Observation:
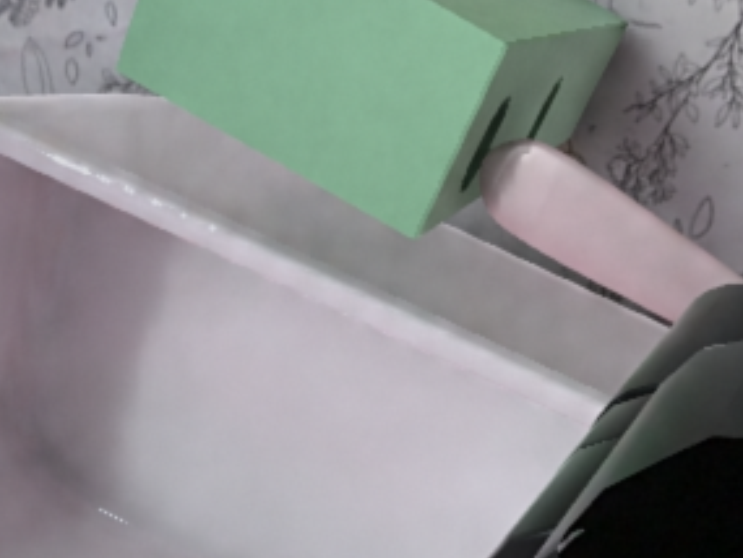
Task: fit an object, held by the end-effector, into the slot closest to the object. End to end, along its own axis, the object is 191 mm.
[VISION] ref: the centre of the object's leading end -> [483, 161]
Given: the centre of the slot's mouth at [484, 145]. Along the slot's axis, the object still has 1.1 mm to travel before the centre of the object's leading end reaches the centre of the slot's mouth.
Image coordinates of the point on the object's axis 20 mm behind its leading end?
[591, 225]

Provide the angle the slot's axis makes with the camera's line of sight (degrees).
76

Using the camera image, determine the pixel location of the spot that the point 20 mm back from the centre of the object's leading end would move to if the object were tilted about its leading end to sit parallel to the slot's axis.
[593, 223]

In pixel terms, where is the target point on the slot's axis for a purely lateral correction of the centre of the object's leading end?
[491, 148]

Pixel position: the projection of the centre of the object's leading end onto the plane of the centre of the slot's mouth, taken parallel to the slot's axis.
[477, 157]

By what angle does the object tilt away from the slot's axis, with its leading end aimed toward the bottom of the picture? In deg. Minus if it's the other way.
-1

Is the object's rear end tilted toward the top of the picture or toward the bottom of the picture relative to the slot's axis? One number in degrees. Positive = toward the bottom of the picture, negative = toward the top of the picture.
1

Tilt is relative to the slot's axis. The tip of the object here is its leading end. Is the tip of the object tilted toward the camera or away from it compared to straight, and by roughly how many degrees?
Away from the camera, 3°

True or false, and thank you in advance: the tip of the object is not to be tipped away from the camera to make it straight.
True

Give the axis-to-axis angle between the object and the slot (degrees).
3
